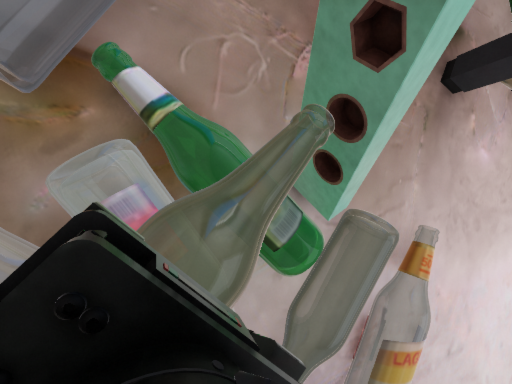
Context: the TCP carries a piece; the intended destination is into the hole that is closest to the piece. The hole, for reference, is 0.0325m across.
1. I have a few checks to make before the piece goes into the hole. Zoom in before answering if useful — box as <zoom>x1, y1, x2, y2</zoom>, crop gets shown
<zoom>210, 0, 420, 210</zoom>
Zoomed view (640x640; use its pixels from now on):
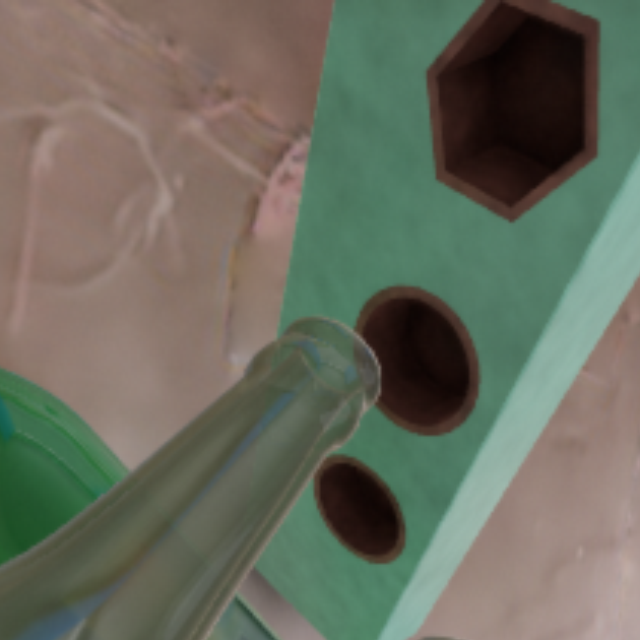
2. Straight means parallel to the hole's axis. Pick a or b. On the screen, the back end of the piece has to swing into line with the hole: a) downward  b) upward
b
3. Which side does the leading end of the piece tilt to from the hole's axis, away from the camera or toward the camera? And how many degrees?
toward, 4 deg
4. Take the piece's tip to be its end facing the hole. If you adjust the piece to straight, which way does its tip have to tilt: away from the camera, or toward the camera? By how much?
Away from the camera, 4 degrees
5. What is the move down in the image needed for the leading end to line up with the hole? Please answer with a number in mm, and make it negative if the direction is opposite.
10.1
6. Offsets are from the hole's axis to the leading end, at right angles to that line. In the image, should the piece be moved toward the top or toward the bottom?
Bottom
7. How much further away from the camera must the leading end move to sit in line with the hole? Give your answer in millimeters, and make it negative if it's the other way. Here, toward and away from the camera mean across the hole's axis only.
-1.4
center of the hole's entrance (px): (411, 364)
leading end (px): (336, 359)
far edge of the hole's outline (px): (370, 385)
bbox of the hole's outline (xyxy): [361, 297, 469, 426]
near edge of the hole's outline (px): (460, 338)
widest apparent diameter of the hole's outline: 134 px
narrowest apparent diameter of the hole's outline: 101 px
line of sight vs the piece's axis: 56 deg
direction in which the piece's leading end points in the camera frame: [0.65, -0.73, 0.20]
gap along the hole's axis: 17.7 mm
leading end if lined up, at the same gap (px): (359, 394)
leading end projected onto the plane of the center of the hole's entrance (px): (388, 329)
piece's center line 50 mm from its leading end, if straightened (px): (167, 453)
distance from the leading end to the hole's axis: 10.2 mm
